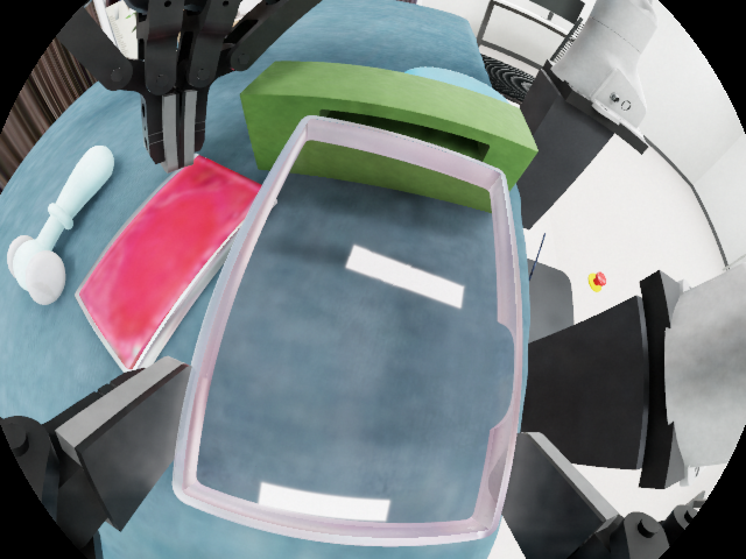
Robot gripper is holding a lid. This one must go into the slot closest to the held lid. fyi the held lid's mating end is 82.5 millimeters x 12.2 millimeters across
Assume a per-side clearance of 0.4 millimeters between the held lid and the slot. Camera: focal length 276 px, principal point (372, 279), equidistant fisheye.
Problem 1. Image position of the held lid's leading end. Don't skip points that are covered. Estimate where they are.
(406, 147)
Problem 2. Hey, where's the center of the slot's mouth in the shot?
(405, 133)
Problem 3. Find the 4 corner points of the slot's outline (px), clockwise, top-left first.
(319, 108), (491, 145), (481, 163), (320, 130)
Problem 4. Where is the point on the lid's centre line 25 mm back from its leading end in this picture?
(399, 191)
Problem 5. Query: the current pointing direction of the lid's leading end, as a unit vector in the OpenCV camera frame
[0.17, -0.89, 0.41]
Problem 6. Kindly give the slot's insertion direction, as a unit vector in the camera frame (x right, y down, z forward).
[0.15, -0.90, 0.42]
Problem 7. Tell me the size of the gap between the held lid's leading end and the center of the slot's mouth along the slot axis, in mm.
24.6
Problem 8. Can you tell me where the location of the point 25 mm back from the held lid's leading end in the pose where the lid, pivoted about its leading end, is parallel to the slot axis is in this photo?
(401, 191)
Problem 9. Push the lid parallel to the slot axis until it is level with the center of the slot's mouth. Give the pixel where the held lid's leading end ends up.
(409, 116)
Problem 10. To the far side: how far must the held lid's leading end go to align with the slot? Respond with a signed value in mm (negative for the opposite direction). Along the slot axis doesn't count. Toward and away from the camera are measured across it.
9.9
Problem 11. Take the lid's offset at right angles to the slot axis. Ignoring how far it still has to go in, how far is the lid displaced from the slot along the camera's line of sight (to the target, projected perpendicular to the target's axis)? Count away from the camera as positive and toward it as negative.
-9.9 mm
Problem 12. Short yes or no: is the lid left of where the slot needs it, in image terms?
No
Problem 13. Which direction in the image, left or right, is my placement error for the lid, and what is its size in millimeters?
Right, 1.3 mm
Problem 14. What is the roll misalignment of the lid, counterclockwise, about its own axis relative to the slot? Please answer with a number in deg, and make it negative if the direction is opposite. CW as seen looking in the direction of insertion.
-4.2
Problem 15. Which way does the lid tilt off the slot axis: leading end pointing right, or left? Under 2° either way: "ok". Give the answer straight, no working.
ok
